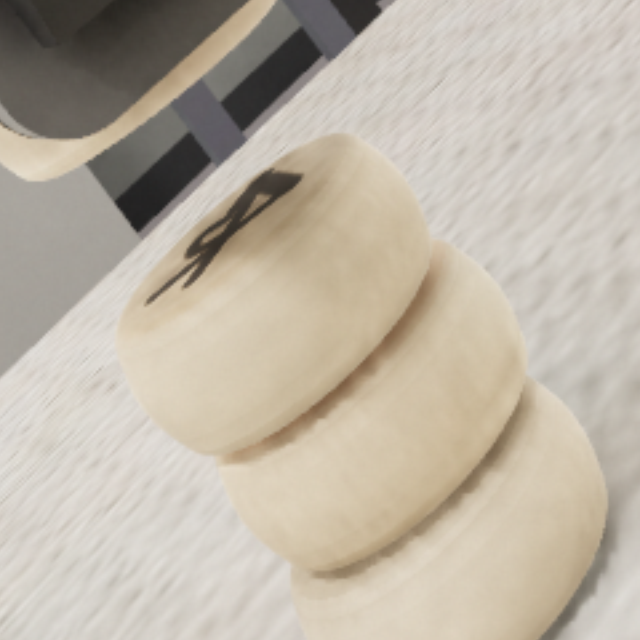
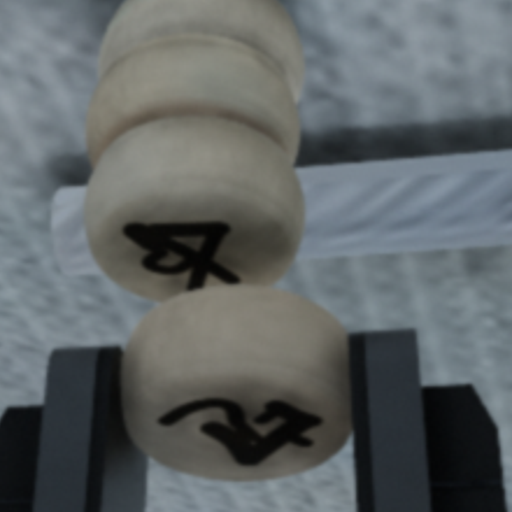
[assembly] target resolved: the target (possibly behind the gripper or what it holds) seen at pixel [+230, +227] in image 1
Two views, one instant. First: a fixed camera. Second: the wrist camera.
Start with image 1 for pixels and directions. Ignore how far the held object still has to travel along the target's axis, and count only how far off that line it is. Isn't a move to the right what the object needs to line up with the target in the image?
No
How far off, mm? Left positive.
-2.3 mm
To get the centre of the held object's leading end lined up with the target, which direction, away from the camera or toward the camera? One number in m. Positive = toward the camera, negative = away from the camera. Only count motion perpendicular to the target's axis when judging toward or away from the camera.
-0.0055
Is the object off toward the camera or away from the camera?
toward the camera
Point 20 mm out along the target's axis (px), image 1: (75,19)
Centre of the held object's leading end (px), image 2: (239,342)
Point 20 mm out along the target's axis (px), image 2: (183,409)
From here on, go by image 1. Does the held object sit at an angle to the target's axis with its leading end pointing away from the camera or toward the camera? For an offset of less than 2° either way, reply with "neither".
neither
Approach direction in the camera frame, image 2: [0.06, -0.86, 0.51]
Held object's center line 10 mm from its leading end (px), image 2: (238,424)
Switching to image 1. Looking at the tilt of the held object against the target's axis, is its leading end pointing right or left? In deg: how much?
1° left
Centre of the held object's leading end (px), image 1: (162,83)
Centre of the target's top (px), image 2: (191,255)
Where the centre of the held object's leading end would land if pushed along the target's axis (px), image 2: (242,246)
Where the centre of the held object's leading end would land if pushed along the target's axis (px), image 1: (264,219)
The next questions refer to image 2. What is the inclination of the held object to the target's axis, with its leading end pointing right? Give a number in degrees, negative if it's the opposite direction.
0
